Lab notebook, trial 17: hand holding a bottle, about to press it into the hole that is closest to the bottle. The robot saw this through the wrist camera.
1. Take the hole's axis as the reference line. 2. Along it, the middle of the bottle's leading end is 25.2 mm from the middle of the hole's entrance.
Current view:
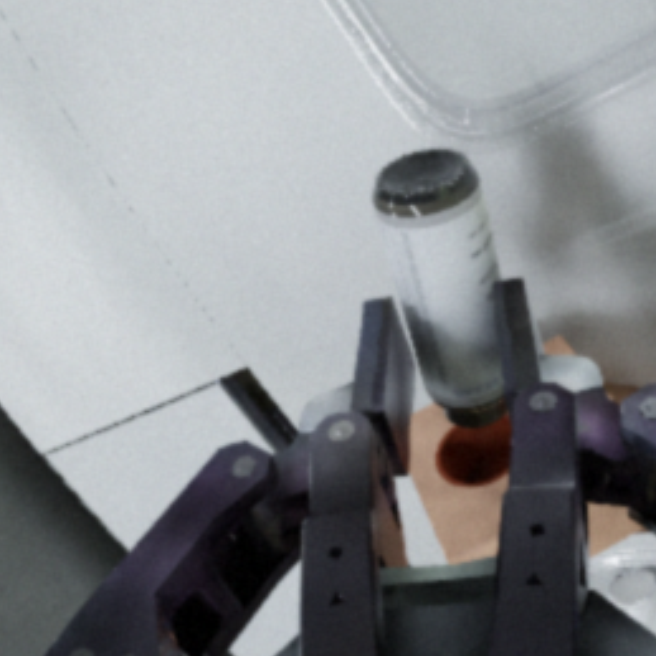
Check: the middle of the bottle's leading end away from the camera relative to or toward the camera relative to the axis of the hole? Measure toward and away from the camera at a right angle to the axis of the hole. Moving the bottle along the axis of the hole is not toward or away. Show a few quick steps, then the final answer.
Leading end at [477, 402], hole at [480, 448]
Gap along the axis ≈ 25.2 mm
Pushed straight in, it lands at [505, 459]
Its miss has a component of 20.5 px toward the camera
Scale that way ≈ 2.53 px/mm
Offset = 20.5 / 2.53 = 8.1 mm
=> Toward
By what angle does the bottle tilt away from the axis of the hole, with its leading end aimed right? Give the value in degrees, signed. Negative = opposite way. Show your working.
Leading end at [477, 402]
50 mm back along its center line: [440, 247]
If it were straight, that would be at [406, 258]
The difference has a component of 35.3 px right
At about 4.43 px/mm, that's 35.3 / 4.43 = 8.0 mm
Its back end leans asin(8.0 / 50) = 9° that way, so its leading end points left
=> -9
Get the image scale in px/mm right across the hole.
3.4
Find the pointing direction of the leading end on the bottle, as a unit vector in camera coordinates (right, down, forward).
[0.23, 0.85, 0.48]
